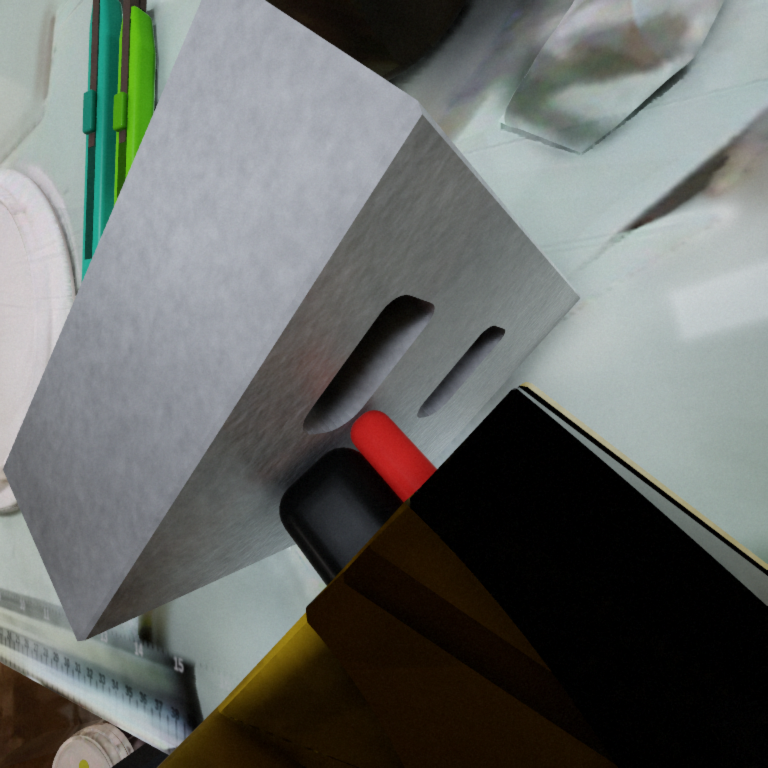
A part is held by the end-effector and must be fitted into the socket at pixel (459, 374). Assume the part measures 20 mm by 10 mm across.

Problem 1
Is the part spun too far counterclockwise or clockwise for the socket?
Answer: Clockwise

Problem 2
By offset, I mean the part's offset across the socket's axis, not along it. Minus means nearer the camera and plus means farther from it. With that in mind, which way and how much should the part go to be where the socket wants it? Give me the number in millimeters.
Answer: +17.2 mm

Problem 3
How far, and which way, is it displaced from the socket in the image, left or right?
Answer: 23.3 mm left

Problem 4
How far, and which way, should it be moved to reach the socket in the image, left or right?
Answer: 23.3 mm right

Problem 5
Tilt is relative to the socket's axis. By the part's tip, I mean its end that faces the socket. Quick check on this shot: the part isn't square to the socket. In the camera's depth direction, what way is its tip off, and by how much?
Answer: Toward the camera, 2°

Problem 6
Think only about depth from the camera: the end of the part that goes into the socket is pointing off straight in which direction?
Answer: Toward the camera

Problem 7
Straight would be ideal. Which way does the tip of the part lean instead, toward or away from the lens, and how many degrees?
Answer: Toward the lens, 2°
